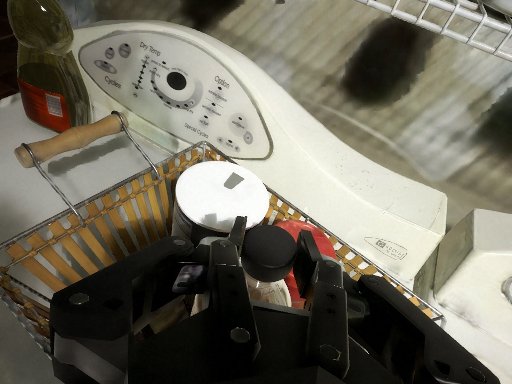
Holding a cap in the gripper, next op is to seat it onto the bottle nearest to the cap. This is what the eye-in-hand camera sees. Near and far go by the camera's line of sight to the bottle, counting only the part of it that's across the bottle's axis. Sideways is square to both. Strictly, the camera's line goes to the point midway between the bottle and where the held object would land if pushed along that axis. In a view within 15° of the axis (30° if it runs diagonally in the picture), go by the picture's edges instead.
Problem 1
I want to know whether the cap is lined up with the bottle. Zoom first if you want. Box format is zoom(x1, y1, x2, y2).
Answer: zoom(210, 230, 320, 340)
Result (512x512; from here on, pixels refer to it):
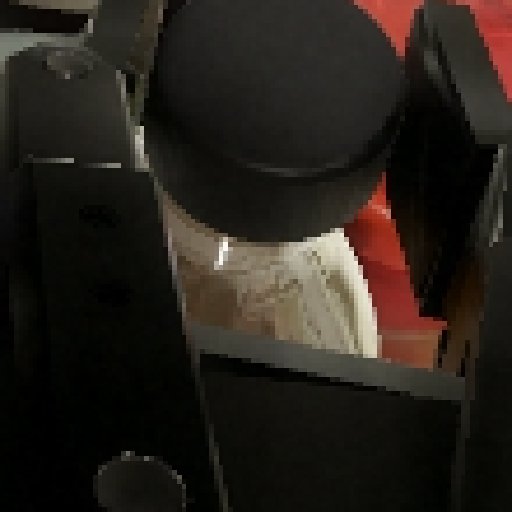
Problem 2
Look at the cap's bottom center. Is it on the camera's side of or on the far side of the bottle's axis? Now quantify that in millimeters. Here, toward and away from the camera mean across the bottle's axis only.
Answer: 7 mm to the camera's side
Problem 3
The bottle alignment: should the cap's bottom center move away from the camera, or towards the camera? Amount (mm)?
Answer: 7 mm away
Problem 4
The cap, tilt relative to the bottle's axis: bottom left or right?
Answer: Right
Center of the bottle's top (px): (242, 154)
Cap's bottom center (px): (265, 135)
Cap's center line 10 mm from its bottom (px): (279, 86)
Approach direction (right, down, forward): [-0.25, 0.68, 0.69]
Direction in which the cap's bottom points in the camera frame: [-0.15, 0.71, 0.69]
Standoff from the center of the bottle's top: 15 mm
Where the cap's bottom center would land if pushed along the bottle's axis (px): (233, 199)
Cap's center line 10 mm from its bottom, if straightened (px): (288, 88)
